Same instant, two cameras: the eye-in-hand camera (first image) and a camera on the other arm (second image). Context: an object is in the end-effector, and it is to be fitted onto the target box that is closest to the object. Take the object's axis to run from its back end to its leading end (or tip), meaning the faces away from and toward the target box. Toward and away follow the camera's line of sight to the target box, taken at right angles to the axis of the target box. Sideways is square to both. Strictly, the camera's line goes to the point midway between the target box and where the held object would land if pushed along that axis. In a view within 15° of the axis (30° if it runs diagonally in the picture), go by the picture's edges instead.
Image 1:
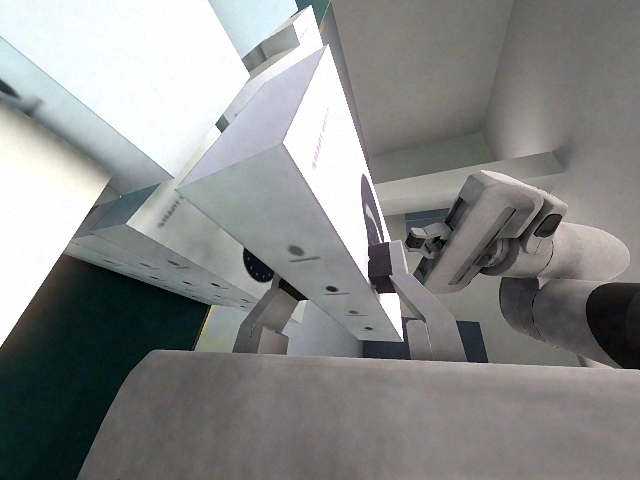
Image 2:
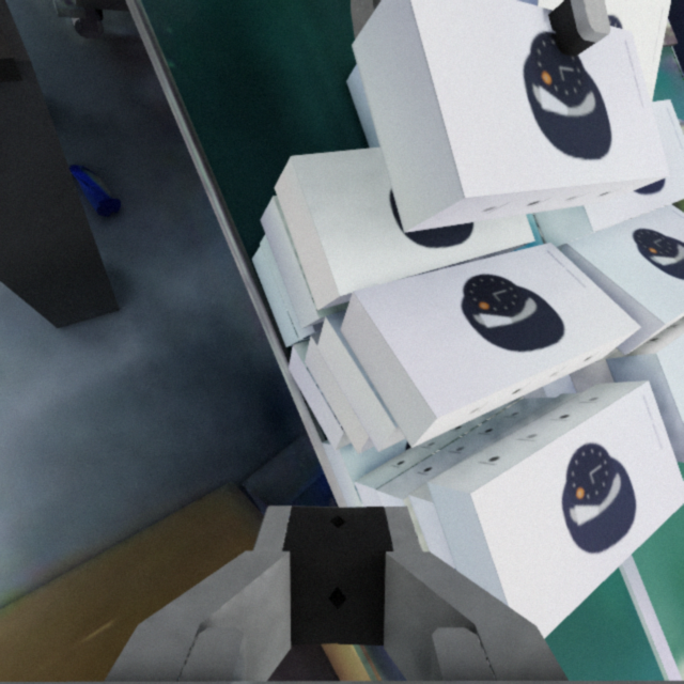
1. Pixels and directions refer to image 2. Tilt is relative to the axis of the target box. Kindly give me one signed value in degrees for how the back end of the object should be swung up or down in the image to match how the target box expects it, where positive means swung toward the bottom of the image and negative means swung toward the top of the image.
-4°
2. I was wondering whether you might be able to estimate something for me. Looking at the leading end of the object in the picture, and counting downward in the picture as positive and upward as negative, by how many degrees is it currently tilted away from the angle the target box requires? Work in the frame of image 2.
-4°
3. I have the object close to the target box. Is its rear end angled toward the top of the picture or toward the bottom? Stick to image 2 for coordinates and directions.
Bottom
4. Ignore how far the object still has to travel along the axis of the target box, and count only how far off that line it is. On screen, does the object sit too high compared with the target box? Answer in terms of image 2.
Yes
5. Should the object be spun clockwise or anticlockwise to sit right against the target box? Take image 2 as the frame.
anticlockwise
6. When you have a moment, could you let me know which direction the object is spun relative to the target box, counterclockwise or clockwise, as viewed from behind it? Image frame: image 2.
Clockwise
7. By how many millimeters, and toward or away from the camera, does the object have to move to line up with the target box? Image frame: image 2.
11.3 mm toward the camera.
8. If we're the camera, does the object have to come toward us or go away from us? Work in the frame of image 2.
toward us
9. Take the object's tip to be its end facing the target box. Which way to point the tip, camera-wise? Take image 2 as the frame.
Away from the camera.
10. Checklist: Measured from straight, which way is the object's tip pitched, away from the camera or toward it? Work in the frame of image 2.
The tip is pitched 2° toward the camera.
